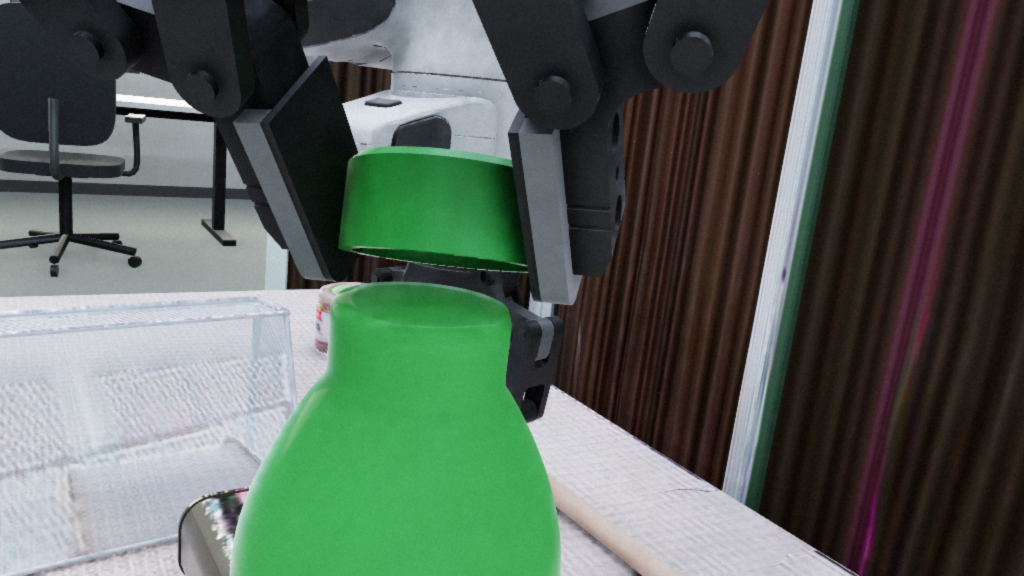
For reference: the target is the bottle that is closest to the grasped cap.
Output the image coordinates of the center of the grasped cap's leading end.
[445, 260]
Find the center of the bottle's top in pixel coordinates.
[423, 302]
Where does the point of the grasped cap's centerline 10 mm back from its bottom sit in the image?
[451, 208]
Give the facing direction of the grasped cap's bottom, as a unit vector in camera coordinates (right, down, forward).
[-0.11, 0.99, -0.03]
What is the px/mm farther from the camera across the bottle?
1.4
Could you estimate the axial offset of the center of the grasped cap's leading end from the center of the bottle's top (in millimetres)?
7.8
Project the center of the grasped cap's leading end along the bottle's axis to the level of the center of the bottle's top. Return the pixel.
[441, 300]
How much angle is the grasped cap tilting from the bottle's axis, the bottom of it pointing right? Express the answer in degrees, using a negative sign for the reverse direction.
-1
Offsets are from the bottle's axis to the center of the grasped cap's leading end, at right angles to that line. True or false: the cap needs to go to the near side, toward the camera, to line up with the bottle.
True
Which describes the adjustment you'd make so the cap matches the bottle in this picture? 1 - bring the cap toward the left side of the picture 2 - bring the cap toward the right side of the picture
1
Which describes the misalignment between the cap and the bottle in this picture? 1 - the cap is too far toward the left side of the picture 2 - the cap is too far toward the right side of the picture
2
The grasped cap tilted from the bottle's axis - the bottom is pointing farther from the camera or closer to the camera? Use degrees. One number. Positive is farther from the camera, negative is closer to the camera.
-15
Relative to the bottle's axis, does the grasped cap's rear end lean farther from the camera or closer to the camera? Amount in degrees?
15° farther
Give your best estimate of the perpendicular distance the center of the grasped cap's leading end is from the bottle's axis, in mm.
4.6
